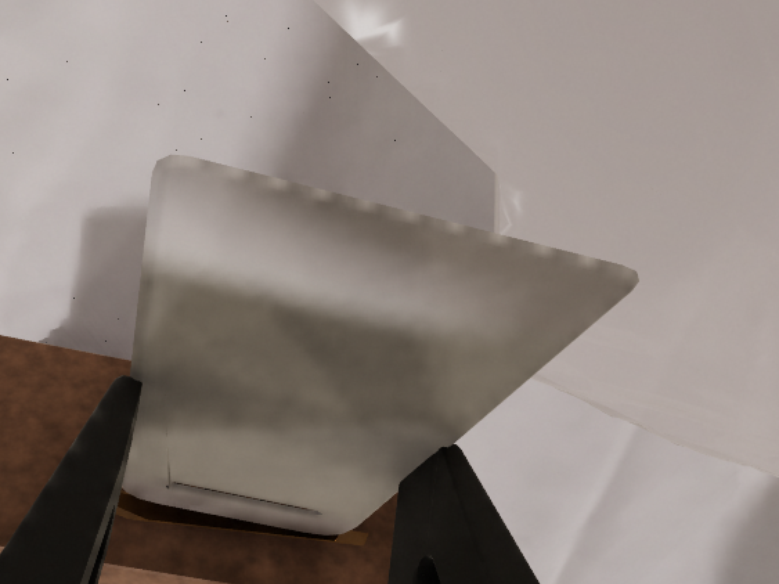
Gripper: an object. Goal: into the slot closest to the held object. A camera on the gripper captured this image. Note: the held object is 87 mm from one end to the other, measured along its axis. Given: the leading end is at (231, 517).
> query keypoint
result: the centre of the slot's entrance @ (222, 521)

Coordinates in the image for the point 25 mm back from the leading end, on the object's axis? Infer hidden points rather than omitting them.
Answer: (259, 472)

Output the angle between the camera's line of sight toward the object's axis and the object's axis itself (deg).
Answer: 19

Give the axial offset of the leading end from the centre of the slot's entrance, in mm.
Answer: 2.7

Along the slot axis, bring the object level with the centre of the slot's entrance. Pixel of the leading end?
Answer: (228, 525)

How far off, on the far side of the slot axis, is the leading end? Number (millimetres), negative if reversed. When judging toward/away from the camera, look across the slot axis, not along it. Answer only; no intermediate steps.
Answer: -0.4

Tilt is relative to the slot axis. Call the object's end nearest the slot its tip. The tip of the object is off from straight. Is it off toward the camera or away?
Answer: away

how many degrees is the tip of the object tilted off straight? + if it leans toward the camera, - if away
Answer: -15°

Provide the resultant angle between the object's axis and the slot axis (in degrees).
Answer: 15
